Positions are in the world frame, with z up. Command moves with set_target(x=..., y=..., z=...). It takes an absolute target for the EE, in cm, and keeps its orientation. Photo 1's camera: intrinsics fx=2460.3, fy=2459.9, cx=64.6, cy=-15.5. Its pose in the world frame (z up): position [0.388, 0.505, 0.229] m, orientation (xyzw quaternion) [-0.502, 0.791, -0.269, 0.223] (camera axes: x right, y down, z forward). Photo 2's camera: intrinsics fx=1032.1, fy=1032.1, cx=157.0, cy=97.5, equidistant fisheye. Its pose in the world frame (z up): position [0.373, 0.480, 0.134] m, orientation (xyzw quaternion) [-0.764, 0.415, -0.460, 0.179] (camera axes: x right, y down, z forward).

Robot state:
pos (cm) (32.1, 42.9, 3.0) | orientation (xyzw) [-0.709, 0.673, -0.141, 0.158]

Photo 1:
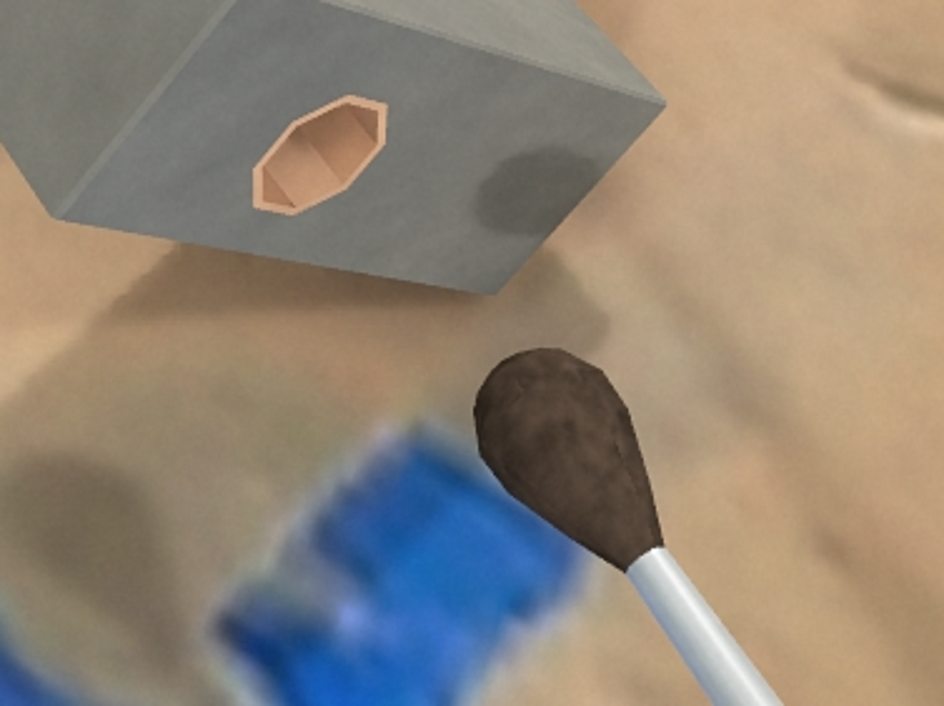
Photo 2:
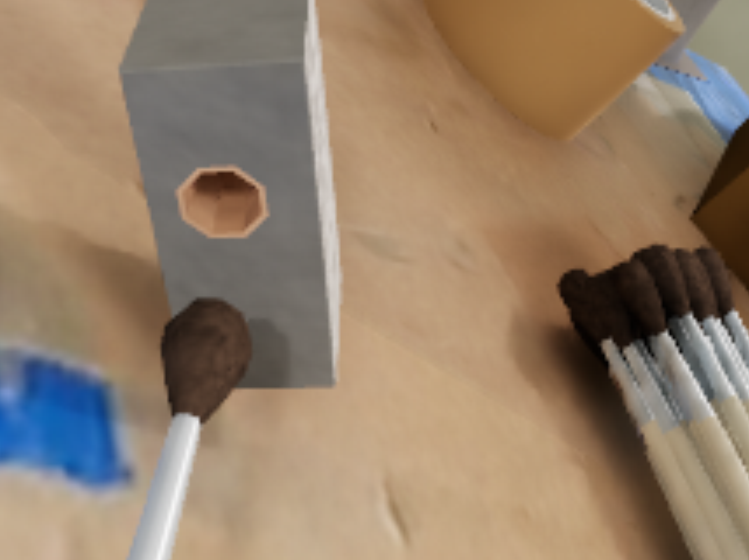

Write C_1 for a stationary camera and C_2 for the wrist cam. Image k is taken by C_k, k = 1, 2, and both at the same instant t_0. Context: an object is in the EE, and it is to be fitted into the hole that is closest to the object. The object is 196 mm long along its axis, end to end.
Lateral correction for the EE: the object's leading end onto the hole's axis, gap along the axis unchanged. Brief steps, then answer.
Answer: Now at (32.1, 42.9, 3.0)
Move by (0.0, 0.0, -0.4)
x: 32.1 + 0.0 = 32.1
y: 42.9 + 0.0 = 42.9
z: 3.0 - 0.4 = 2.6
Answer: set_target(x=32.1, y=42.9, z=2.6)
